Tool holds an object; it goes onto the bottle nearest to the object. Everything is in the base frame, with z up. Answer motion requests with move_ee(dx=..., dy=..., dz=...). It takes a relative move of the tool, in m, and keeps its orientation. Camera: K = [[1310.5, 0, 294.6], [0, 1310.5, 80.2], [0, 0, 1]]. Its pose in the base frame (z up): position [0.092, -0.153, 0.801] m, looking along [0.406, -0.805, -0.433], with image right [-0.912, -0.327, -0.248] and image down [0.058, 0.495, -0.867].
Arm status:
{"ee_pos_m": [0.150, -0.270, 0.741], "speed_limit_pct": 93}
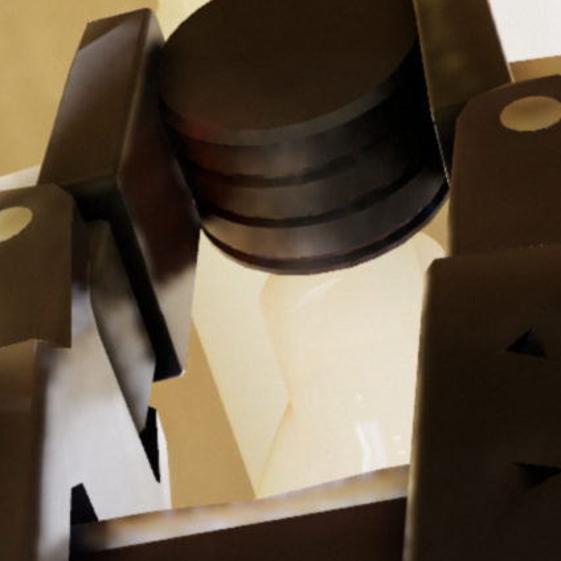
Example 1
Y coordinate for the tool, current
-0.270
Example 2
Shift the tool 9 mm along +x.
move_ee(dx=0.009, dy=0.000, dz=0.000)
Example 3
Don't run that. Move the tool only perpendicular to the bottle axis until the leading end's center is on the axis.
move_ee(dx=0.007, dy=-0.014, dz=0.000)
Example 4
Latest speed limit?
93%
